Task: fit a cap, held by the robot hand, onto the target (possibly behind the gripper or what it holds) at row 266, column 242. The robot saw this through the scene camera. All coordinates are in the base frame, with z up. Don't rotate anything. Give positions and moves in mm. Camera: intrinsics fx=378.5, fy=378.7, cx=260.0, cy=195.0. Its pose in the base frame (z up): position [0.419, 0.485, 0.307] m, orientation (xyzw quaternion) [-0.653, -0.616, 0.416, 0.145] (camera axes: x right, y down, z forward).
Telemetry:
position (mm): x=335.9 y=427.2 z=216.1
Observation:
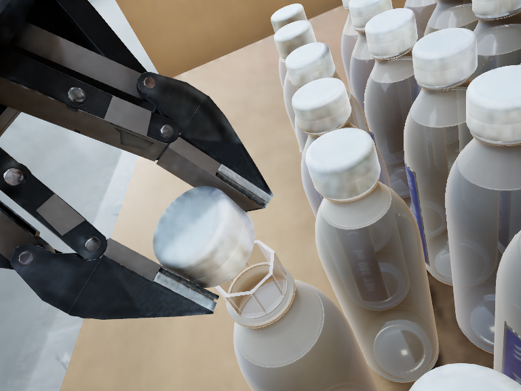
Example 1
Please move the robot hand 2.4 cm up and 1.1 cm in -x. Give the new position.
x=324.9 y=427.2 z=240.1

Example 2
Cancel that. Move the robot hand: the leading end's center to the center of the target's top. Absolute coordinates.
x=336.7 y=431.9 z=203.1
